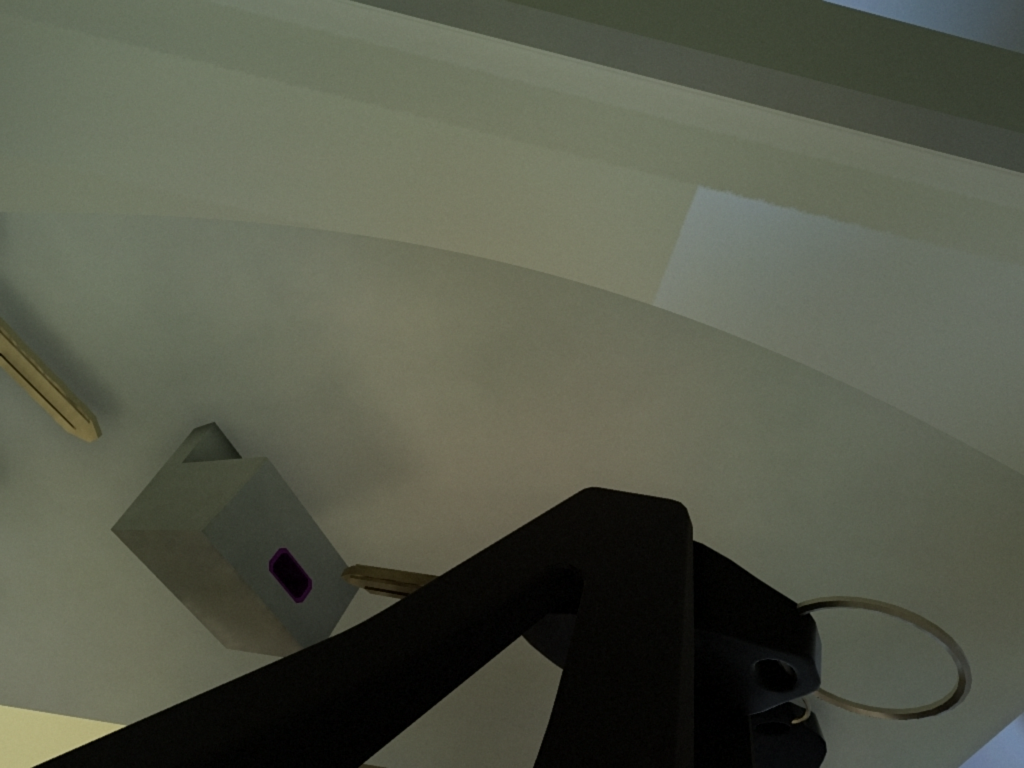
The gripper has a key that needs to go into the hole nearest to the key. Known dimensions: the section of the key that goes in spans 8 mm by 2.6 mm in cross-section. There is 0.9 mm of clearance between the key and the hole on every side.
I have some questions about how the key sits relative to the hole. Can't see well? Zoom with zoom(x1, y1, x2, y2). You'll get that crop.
zoom(210, 440, 450, 680)
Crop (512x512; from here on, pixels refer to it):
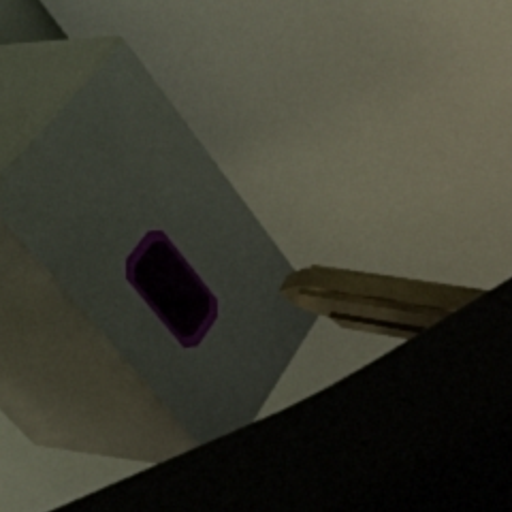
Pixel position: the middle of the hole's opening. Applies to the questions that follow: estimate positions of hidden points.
[173, 289]
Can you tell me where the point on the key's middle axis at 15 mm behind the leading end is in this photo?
[426, 312]
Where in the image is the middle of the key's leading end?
[292, 290]
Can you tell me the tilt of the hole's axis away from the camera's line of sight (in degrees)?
42°
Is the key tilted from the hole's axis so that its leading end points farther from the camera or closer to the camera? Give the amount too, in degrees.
Farther, 1°
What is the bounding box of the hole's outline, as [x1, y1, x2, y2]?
[134, 241, 209, 336]
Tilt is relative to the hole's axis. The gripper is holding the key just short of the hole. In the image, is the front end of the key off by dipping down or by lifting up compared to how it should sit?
up
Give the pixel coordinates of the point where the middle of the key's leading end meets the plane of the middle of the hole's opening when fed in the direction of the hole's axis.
[175, 284]
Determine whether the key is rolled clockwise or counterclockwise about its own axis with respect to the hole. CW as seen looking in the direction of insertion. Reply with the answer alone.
Counterclockwise
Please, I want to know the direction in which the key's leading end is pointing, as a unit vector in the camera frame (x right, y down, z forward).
[-0.85, 0.05, 0.52]
